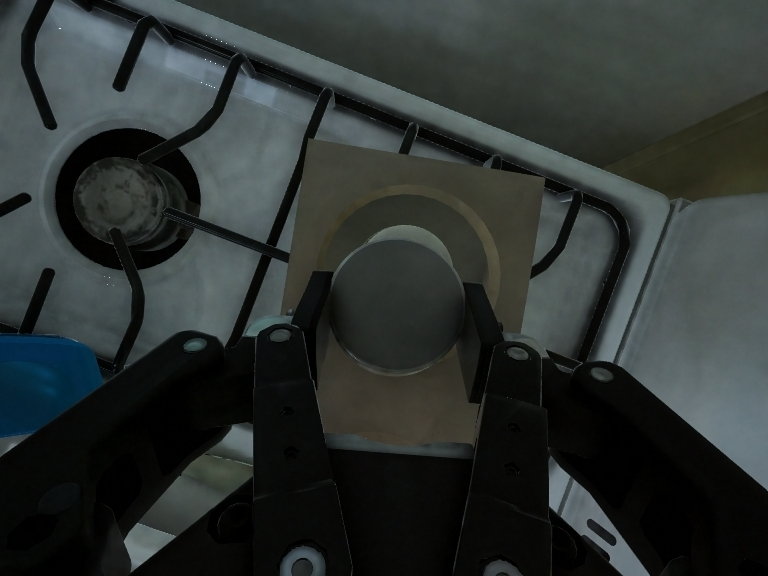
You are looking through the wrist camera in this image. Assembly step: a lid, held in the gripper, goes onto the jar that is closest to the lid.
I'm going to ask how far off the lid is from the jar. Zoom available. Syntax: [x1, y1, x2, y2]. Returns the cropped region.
[250, 150, 510, 410]
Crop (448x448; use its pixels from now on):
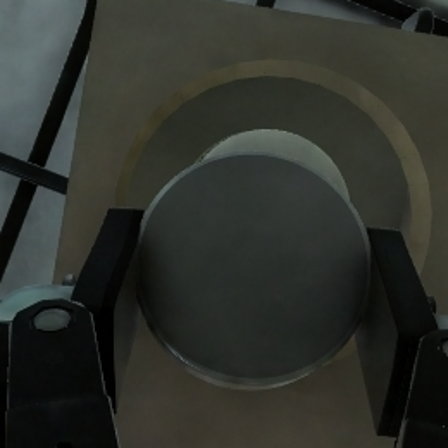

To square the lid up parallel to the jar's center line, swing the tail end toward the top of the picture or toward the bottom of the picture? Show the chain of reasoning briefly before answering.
Leading end at (248, 277)
10 mm back along its center line: (252, 265)
If it were straight, that would be at (252, 281)
The difference has a component of 15.3 px toward the top of the picture
At about 5.33 px/mm, that's 15.3 / 5.33 = 2.9 mm
Its tail end leans asin(2.9 / 10) = 17° that way, so its leading end points toward the bottom of the picture
=> down

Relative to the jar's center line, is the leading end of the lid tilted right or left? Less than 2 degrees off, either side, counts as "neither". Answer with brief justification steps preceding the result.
Leading end at (248, 277)
10 mm back along its center line: (252, 265)
If it were straight, that would be at (252, 281)
The difference has a component of 0.2 px right
At about 5.32 px/mm, that's 0.2 / 5.32 = 0.0 mm
Its tail end leans asin(0.0 / 10) = 0° that way
=> neither

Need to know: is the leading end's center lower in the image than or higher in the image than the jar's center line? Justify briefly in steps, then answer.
Leading end at (248, 277), jar at (268, 213)
Gap along the axis ≈ 22.6 mm
Pushed straight on, it lands at (241, 270)
Its miss has a component of 56.3 px toward the bottom of the picture
Scale that way ≈ 4.32 px/mm
Offset = 56.3 / 4.32 = 13.0 mm
=> lower

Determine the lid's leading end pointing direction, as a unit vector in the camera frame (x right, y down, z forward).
[-0.05, 0.27, 0.96]

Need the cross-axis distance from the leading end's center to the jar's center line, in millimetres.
14.4 mm
